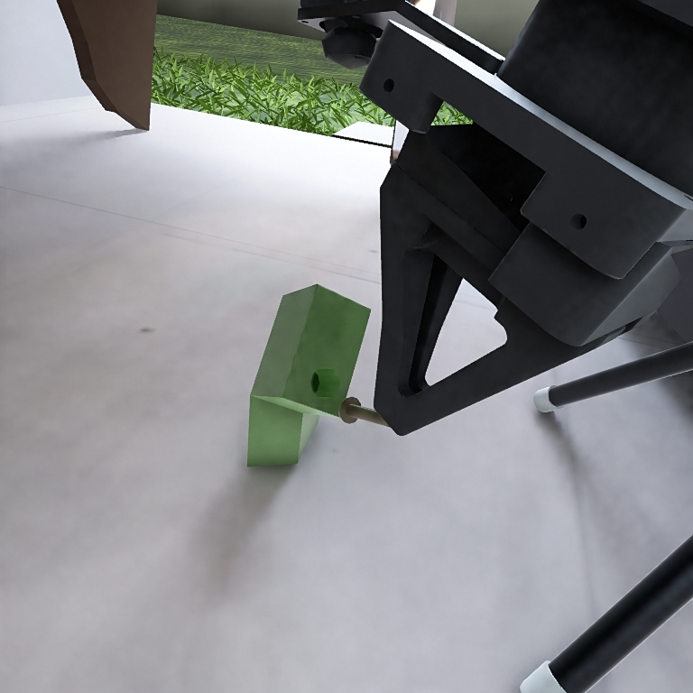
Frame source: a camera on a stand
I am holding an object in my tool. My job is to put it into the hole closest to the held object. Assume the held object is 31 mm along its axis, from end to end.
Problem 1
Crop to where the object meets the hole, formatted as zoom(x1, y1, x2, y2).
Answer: zoom(280, 350, 430, 500)
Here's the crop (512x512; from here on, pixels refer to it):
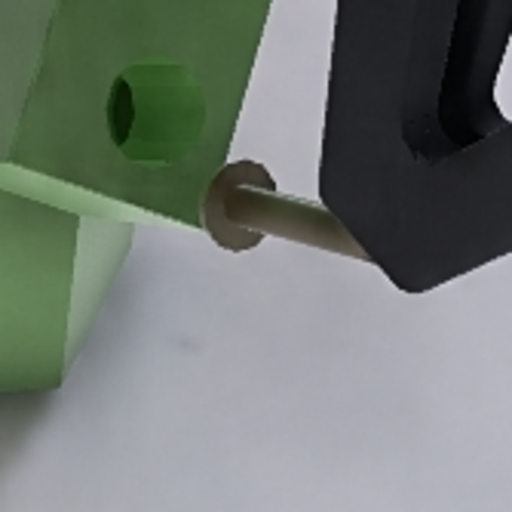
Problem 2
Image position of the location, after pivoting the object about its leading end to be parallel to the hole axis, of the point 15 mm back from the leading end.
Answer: [297, 208]
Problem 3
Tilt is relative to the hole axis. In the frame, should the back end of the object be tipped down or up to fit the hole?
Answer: up
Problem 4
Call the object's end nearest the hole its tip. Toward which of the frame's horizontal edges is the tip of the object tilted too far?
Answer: Toward the top edge
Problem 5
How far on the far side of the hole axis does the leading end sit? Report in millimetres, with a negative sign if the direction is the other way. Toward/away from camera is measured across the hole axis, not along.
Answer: 2.7
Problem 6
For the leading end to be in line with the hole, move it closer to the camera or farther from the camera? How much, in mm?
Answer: 2.7 mm closer
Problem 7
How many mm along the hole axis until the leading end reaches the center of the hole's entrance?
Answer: 12.8 mm
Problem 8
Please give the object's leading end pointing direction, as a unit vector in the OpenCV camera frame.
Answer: [-0.58, -0.05, 0.81]
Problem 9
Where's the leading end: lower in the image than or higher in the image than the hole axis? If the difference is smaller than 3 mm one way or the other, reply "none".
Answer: lower
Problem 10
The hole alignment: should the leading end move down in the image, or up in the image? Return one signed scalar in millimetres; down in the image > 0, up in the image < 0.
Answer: -9.8
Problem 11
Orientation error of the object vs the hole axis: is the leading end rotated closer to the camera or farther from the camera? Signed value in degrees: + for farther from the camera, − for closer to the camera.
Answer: -6.0
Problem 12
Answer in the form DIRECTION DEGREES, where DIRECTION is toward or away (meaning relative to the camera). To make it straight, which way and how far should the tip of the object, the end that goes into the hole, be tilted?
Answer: away 6.0
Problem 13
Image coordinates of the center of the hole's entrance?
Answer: [156, 111]
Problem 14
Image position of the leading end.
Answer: [225, 201]
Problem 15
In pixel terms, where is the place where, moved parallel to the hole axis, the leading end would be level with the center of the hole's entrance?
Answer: [171, 196]
